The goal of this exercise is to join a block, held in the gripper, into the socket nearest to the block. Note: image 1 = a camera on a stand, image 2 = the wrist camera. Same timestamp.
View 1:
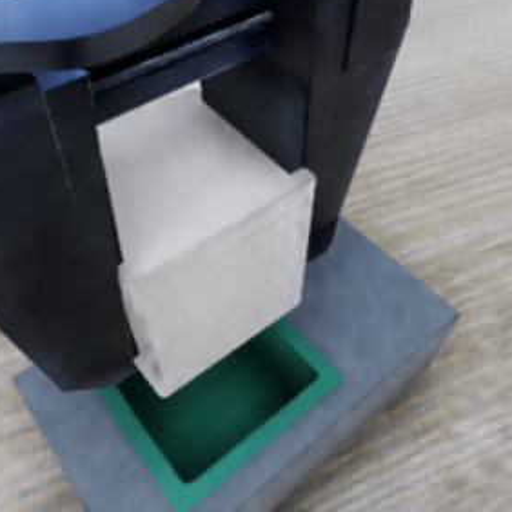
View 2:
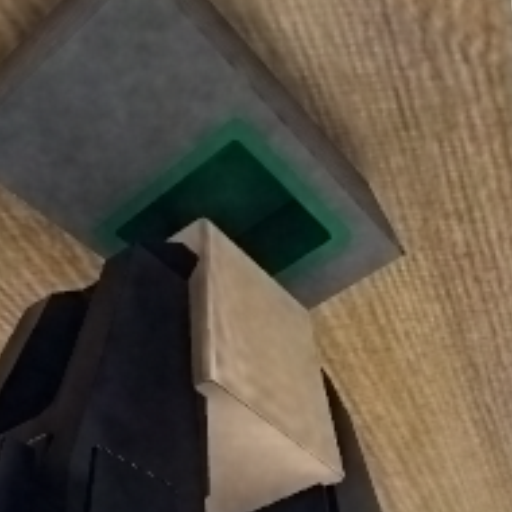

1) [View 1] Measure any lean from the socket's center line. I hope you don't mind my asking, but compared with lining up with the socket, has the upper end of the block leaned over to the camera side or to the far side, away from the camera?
Far side

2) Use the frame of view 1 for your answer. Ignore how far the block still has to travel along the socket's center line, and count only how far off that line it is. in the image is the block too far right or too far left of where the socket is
too far left

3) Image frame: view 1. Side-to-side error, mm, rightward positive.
-2.1 mm

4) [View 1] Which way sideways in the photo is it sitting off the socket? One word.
left

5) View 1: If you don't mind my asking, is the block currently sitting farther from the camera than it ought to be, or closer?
farther

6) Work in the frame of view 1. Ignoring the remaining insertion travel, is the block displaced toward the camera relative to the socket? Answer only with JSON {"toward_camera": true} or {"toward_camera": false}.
{"toward_camera": false}

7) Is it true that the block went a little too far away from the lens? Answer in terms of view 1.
Yes
